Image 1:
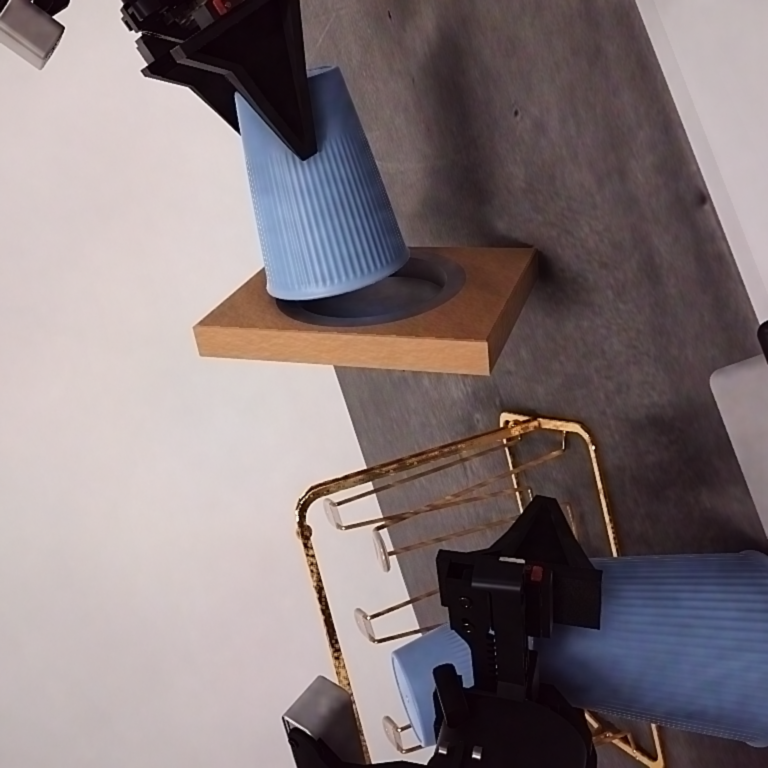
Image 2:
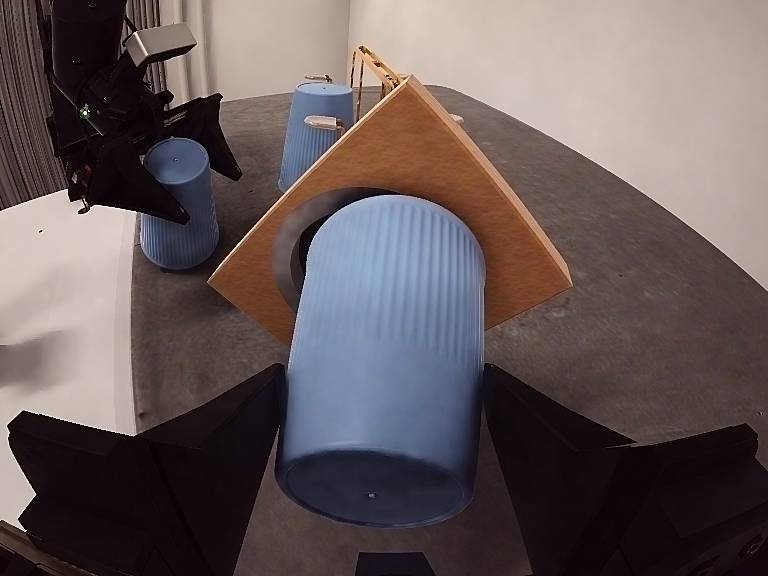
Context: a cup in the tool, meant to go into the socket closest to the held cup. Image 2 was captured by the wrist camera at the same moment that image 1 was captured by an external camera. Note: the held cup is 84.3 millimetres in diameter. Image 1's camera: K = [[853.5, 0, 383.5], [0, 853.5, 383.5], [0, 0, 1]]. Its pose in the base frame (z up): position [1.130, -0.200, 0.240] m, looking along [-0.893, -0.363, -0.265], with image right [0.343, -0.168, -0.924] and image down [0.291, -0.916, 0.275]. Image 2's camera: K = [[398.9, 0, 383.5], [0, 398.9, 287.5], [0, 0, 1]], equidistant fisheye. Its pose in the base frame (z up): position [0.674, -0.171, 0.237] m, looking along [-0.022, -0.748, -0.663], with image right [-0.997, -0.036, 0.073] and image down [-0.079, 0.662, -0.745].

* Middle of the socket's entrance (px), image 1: (370, 284)
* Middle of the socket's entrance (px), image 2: (371, 284)
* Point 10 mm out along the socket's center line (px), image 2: (367, 297)
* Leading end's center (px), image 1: (338, 270)
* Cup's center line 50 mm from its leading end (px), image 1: (315, 185)
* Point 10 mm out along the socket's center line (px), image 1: (368, 268)
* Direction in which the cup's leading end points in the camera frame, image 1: [0.23, 0.87, 0.43]
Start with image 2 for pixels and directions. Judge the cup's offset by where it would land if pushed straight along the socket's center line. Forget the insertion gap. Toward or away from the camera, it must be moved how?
Away from the camera
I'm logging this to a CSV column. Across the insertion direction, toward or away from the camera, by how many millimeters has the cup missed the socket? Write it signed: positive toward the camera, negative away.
15.4
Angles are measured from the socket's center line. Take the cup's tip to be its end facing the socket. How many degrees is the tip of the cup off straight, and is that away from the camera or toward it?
5°, away from the camera
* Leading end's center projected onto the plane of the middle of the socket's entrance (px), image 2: (397, 266)
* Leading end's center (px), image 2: (395, 277)
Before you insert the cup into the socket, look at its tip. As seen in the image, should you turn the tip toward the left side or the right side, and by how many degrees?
The right side, 4 degrees
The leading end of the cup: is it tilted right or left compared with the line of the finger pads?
Right
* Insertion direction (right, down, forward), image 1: [0.12, 0.87, 0.48]
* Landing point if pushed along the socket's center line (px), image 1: (340, 283)
